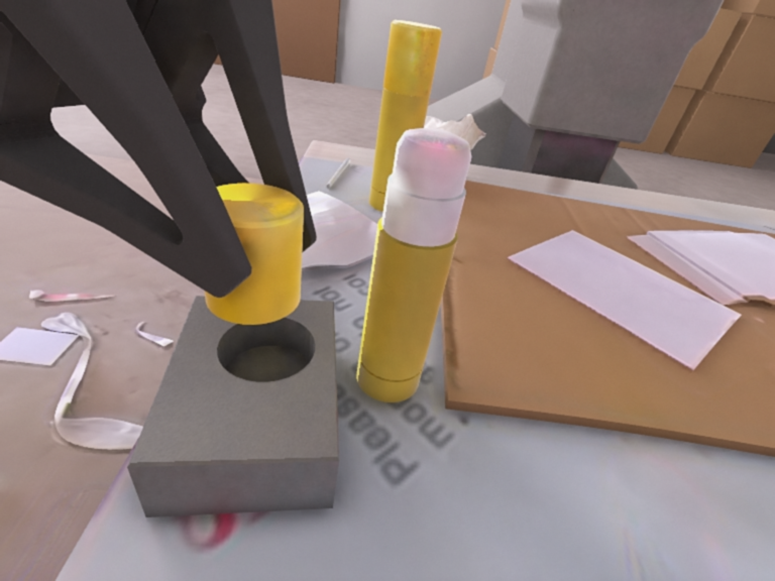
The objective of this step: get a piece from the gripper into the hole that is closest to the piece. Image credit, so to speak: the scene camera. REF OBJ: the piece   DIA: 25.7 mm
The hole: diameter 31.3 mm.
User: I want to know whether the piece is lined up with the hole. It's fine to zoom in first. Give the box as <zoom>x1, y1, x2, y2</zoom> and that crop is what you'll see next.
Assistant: <zoom>20, 90, 410, 480</zoom>
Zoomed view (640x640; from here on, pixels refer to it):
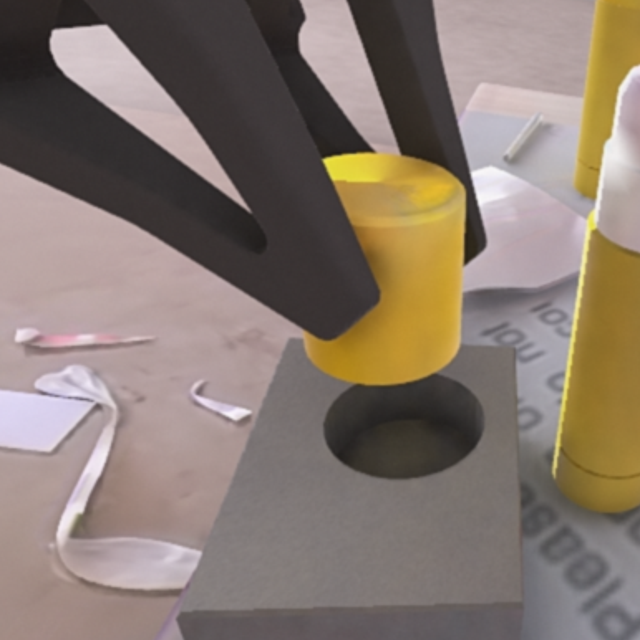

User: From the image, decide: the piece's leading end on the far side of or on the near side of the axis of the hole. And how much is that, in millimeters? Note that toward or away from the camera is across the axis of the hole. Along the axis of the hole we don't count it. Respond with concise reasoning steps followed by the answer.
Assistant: Leading end at (384, 338), hole at (406, 420)
Gap along the axis ≈ 25.1 mm
Pushed straight in, it lands at (389, 440)
Its miss has a component of 19.2 px to the near side
Scale that way ≈ 3.54 px/mm
Offset = 19.2 / 3.54 = 5.4 mm
=> near side, 5.4 mm
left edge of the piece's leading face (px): (304, 340)
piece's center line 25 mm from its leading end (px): (380, 206)
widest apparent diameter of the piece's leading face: 155 px
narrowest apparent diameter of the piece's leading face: 86 px
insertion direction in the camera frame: [-0.14, 0.80, 0.58]
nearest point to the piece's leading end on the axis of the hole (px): (403, 319)
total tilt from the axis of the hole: 2°
